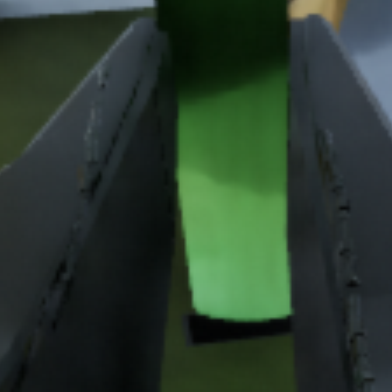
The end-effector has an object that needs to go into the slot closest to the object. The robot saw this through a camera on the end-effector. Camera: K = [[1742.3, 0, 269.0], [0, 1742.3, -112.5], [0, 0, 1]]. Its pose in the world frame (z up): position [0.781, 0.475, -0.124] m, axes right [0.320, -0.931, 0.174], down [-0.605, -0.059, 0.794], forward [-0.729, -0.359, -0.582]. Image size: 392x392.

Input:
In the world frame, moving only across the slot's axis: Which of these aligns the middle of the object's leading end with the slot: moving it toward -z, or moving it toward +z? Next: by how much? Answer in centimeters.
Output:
0.03 cm -z
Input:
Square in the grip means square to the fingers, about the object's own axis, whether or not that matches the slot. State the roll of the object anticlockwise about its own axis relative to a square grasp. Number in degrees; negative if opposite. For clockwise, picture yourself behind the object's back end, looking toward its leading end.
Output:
0
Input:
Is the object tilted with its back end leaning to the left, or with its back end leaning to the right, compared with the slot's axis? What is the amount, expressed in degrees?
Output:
7° left
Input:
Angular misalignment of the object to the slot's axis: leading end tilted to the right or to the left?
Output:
right
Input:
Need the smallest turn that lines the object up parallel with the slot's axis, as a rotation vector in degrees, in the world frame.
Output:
[-1, 3, -10]
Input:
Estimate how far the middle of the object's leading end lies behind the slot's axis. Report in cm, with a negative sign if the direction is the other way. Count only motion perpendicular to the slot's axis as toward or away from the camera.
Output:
-0.05
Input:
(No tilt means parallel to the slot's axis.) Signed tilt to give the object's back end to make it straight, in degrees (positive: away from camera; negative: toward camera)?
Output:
+7°
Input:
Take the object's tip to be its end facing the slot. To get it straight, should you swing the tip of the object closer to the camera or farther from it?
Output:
closer
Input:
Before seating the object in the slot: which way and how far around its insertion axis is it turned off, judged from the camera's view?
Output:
clockwise 10°
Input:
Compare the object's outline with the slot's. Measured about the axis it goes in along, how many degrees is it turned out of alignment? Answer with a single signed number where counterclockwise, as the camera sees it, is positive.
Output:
-10 degrees
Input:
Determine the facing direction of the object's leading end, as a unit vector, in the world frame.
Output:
[-0.94, -0.35, -0.06]
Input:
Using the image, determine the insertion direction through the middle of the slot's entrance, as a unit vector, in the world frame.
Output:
[-0.98, -0.19, 0.00]
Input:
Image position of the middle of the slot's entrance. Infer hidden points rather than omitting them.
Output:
[246, 323]
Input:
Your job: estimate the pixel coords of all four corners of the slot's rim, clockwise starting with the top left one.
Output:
[187, 315], [300, 302], [306, 331], [192, 344]
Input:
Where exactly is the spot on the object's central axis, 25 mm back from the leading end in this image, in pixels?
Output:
[241, 232]
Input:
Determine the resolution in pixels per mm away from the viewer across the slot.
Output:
8.0
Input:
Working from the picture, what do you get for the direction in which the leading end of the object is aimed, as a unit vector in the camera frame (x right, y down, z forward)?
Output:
[0.01, 0.54, 0.84]
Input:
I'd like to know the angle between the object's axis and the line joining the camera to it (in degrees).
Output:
19
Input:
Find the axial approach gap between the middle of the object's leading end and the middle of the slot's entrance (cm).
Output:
0.38
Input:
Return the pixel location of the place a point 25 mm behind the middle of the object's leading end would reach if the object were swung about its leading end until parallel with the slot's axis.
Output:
[278, 213]
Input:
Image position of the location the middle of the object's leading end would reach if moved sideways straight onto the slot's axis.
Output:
[251, 310]
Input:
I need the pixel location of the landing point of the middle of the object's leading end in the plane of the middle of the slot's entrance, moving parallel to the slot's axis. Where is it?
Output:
[243, 326]
